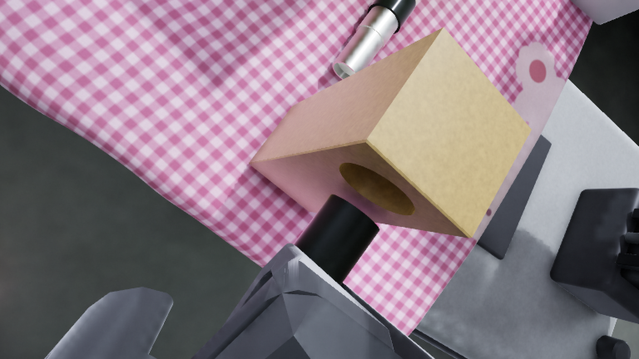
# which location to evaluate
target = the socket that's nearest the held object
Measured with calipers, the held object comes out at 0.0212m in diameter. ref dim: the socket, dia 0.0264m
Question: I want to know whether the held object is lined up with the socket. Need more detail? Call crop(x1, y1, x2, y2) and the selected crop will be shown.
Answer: crop(280, 110, 460, 290)
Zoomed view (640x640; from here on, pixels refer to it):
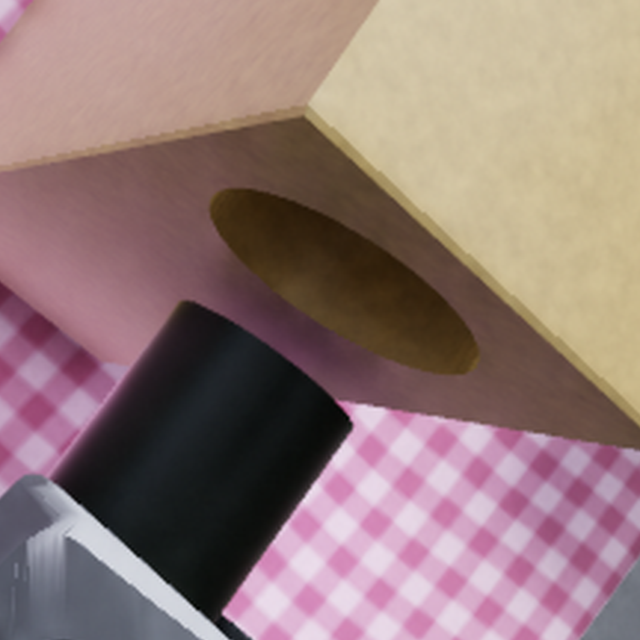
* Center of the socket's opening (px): [339, 284]
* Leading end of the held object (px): [265, 365]
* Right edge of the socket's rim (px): [473, 370]
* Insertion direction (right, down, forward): [0.56, -0.79, 0.26]
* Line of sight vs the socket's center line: 72°
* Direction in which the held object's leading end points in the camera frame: [0.60, -0.78, 0.18]
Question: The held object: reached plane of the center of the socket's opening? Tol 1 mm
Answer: No
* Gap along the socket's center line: 0.43 cm
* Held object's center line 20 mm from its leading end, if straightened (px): [153, 535]
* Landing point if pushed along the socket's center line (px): [288, 330]
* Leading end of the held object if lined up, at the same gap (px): [312, 325]
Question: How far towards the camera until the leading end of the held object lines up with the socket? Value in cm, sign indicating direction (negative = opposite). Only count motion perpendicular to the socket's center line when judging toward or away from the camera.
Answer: 2.13
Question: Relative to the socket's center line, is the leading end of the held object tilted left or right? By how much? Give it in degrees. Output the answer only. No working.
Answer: Right, 3°
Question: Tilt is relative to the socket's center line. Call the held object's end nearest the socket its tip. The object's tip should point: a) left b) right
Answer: a
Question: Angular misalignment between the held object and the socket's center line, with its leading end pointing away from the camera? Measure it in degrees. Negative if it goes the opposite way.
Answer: -4
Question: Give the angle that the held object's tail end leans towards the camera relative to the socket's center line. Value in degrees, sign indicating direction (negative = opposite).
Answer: -4
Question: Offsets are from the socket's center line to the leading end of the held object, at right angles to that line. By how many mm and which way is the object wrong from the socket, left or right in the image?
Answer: 1.6 mm left
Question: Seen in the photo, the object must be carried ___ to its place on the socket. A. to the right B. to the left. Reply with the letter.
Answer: A
